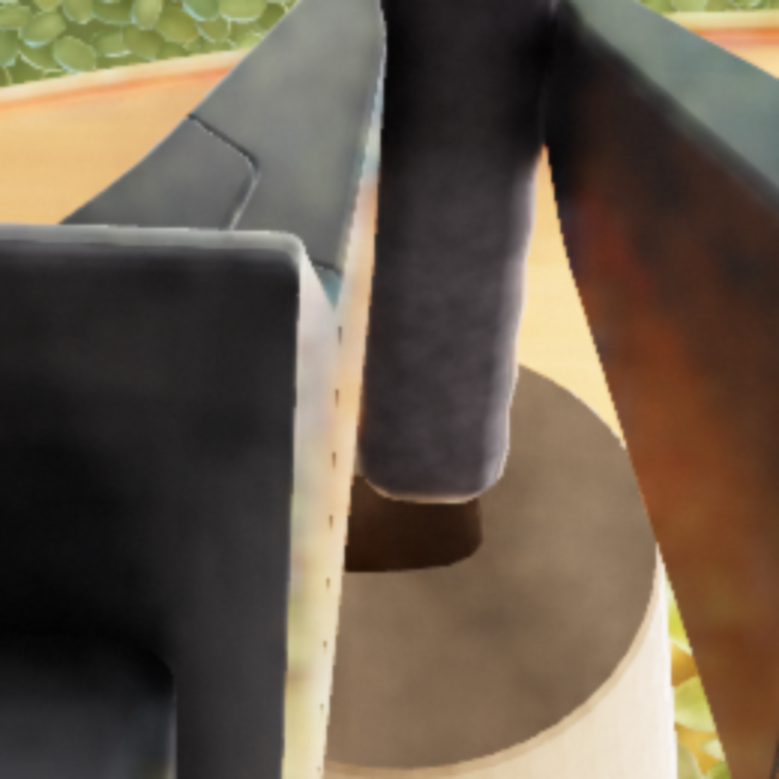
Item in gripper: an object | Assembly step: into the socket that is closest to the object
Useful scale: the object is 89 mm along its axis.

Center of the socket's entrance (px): [395, 519]
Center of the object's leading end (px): [423, 483]
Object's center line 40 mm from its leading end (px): [457, 123]
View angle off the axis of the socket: 42°
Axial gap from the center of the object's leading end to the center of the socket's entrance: 7.3 mm
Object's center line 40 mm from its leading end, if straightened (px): [369, 121]
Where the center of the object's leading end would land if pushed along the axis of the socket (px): [431, 541]
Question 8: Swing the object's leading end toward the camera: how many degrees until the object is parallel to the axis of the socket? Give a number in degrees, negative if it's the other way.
2
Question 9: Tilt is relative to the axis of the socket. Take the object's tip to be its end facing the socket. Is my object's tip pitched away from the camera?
Yes.
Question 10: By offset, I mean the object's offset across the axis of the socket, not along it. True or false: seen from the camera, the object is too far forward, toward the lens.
True
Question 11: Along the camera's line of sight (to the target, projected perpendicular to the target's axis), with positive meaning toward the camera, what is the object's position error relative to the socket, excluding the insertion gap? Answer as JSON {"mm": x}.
{"mm": 2.9}
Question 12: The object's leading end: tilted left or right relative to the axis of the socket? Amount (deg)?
Left, 10°
